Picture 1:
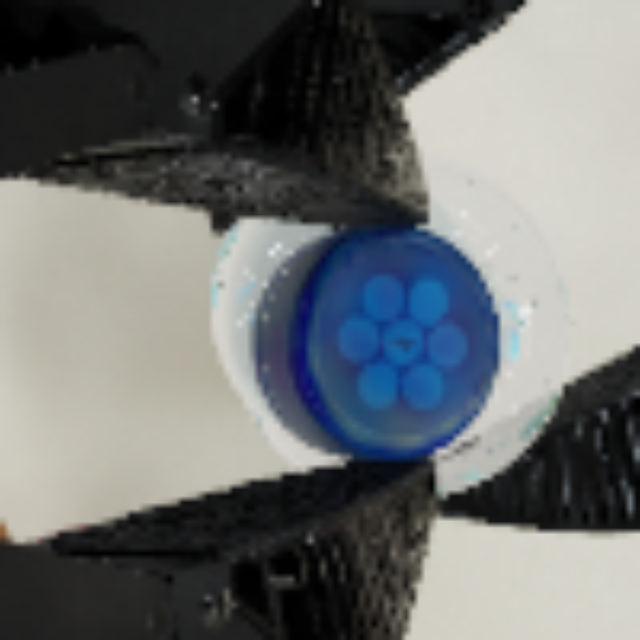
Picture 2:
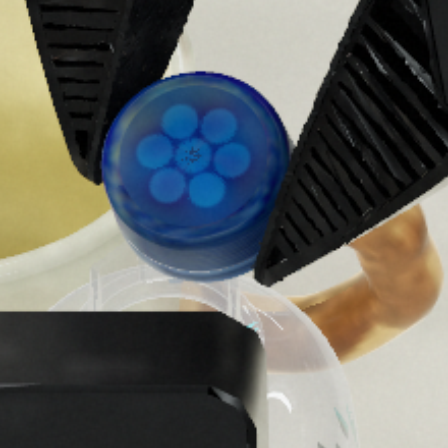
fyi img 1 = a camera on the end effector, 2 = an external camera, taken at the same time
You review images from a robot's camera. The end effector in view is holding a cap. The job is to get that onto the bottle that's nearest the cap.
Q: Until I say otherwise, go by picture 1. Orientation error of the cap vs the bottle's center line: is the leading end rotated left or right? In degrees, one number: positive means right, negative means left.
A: -16

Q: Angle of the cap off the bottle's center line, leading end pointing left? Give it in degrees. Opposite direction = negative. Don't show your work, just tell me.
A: 16

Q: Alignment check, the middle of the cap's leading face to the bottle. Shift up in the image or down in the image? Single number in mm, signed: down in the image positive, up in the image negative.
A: 0.6

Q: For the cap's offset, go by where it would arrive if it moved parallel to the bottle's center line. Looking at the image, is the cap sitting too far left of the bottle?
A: Yes

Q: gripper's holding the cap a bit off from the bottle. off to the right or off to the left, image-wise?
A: to the left

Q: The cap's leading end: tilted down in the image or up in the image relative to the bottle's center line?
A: down
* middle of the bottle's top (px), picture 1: [434, 339]
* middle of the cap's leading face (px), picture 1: [355, 344]
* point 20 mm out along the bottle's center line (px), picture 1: [456, 347]
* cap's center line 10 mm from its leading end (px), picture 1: [383, 343]
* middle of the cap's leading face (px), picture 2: [209, 193]
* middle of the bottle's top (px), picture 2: [162, 293]
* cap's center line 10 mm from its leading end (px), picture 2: [199, 170]
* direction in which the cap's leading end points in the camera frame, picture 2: [0.13, 0.31, 0.94]
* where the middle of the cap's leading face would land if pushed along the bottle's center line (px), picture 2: [212, 240]
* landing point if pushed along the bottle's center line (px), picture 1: [346, 339]

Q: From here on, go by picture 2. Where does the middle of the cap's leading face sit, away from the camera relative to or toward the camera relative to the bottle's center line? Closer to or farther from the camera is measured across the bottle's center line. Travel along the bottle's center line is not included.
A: away

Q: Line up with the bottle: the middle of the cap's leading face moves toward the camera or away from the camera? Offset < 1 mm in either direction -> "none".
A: toward

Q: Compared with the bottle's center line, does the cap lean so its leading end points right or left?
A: right

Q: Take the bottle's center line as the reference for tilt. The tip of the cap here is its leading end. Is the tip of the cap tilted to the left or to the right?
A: The tip is tilted to the right.
